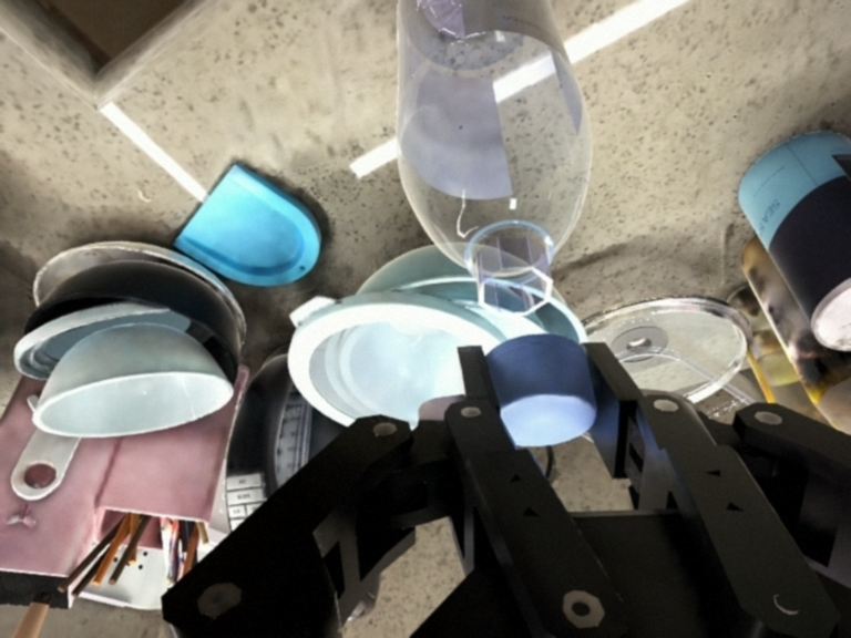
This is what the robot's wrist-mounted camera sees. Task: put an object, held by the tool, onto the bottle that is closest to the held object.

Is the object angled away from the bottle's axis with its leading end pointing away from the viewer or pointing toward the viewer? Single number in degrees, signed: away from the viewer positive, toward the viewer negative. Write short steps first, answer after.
Leading end at (532, 365)
10 mm back along its center line: (537, 395)
If it were straight, that would be at (537, 394)
The difference has a component of 0.4 px away from the viewer
At about 1.95 px/mm, that's 0.4 / 1.95 = 0.2 mm
Its back end leans asin(0.2 / 10) = 1° that way, so its leading end points toward the viewer
Answer: -1
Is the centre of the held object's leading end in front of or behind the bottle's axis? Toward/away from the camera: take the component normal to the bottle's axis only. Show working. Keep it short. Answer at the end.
Leading end at (532, 365), bottle at (514, 292)
Gap along the axis ≈ 30.4 mm
Pushed straight on, it lands at (519, 288)
Its miss has a component of 3.4 px toward the viewer
Scale that way ≈ 2.1 px/mm
Offset = 3.4 / 2.1 = 1.6 mm
Answer: in front
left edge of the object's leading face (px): (480, 372)
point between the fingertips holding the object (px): (529, 374)
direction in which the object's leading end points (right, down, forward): [-0.02, -0.77, 0.63]
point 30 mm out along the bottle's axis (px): (526, 368)
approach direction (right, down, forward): [-0.02, -0.76, 0.65]
